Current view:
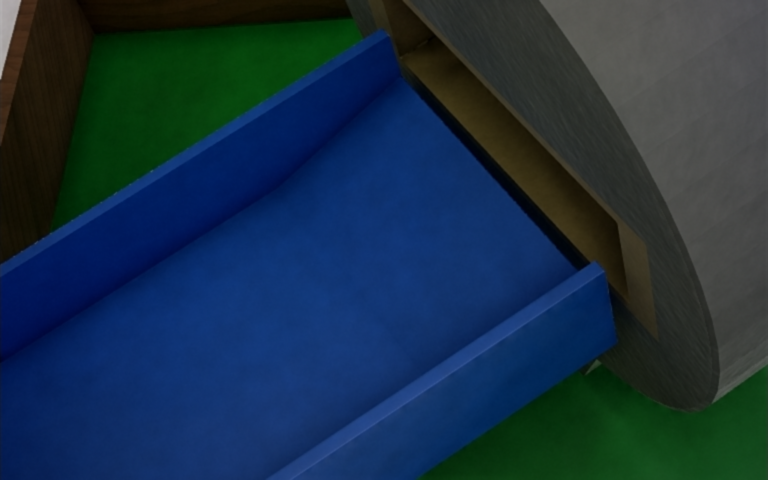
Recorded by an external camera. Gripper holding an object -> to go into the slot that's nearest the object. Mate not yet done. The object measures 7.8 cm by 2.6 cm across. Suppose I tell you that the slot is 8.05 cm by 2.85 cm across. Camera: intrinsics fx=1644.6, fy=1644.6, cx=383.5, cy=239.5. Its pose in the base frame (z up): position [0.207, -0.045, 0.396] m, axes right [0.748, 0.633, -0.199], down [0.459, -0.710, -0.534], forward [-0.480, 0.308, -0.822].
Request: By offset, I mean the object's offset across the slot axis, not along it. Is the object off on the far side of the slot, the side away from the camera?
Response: Yes

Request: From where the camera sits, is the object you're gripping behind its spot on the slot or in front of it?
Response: Behind

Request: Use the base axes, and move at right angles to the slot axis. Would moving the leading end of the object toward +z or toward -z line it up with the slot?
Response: +z

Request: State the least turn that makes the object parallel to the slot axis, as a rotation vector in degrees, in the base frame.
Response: [1, 0, 1]

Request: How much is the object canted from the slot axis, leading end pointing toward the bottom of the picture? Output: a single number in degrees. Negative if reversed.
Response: 1

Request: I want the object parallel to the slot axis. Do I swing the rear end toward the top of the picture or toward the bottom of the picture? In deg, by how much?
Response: down, 1°

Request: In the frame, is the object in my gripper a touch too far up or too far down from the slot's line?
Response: down

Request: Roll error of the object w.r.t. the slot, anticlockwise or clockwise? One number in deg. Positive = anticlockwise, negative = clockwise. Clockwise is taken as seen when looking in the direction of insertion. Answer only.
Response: 1

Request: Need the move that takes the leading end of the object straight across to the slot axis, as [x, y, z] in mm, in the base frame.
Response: [-1.0, 0.3, 12.2]

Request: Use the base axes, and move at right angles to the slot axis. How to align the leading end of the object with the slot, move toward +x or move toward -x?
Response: -x

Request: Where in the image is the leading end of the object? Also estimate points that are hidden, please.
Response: (496,179)

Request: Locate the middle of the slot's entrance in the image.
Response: (497,131)

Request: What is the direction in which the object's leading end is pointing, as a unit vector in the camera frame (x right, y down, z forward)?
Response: [0.83, -0.54, 0.16]

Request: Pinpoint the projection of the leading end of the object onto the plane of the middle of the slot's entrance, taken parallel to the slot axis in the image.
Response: (508,170)
